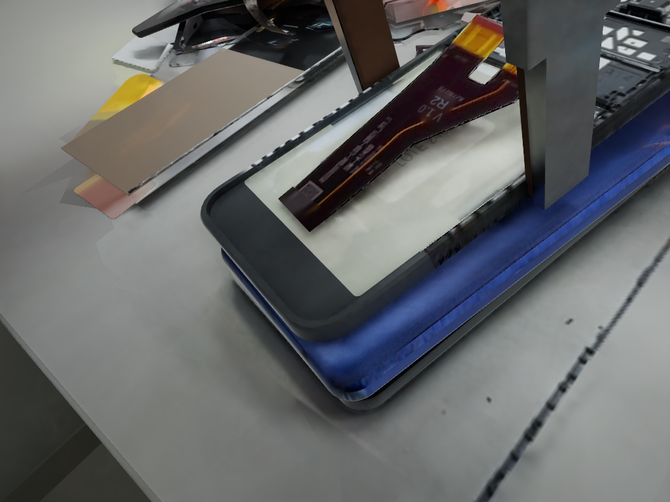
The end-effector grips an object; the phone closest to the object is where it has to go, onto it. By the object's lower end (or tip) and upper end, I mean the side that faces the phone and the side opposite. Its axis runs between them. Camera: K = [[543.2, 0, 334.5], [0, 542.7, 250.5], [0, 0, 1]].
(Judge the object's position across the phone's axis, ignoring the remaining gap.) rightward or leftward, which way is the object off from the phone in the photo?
leftward

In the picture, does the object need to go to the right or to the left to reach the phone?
It needs to go to the right.

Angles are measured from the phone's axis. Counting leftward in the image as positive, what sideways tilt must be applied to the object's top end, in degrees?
-3°

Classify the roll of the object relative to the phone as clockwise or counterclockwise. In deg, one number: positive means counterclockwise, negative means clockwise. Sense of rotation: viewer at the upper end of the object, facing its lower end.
-2

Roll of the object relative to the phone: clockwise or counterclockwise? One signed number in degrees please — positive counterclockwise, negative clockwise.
-2

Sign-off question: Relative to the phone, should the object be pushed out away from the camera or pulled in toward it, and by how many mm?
In toward the camera, 7.5 mm

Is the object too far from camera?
Yes

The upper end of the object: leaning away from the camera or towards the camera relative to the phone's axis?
Towards

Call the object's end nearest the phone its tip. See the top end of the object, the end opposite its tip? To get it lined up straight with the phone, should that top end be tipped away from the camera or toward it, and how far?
Away from the camera, 3 degrees.
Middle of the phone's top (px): (476, 161)
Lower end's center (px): (457, 131)
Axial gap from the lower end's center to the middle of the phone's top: 6.9 mm
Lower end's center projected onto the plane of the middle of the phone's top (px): (458, 149)
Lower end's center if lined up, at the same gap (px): (475, 143)
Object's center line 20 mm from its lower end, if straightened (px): (452, 75)
